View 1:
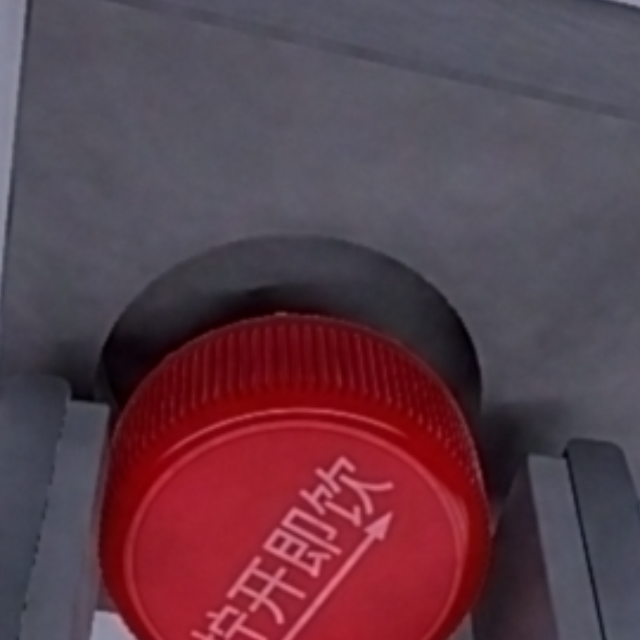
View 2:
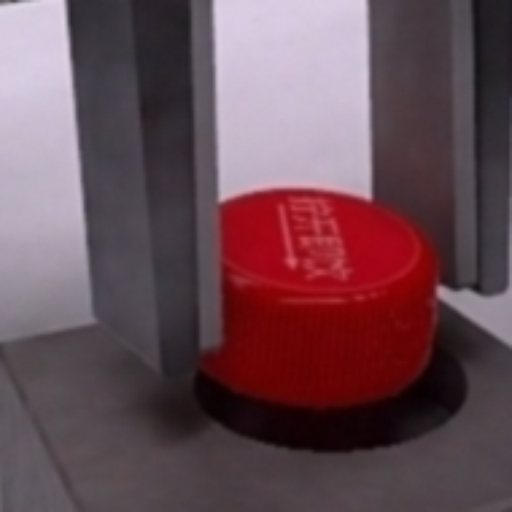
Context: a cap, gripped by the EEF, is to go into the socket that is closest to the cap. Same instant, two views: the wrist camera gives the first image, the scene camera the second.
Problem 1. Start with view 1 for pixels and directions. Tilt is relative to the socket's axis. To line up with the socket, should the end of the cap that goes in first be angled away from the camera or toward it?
toward
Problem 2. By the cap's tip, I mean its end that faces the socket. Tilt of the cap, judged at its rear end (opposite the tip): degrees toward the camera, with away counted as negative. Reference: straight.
8°
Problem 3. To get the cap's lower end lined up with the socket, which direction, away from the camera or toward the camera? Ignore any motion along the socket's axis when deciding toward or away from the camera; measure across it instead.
toward
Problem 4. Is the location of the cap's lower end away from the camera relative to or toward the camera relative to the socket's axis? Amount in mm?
away, 4 mm
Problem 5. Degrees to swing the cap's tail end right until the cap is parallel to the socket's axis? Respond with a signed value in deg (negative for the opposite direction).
-1
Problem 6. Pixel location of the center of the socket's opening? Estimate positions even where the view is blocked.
(288, 409)
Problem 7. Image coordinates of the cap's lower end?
(290, 481)
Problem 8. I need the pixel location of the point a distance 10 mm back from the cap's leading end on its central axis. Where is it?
(293, 549)
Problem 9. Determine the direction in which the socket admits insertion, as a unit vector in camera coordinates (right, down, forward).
[-0.01, -0.69, 0.72]
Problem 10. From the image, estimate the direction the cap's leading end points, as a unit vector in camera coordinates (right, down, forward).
[-0.01, -0.58, 0.81]
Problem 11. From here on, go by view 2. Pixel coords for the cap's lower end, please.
(304, 333)
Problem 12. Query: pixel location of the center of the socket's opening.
(330, 378)
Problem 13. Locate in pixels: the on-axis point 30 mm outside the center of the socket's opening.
(327, 124)
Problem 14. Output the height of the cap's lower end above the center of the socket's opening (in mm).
4 mm
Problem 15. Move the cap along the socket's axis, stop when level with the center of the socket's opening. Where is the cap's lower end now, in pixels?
(305, 365)
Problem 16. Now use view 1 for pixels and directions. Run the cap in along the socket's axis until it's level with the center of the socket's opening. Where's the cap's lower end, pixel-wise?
(289, 451)
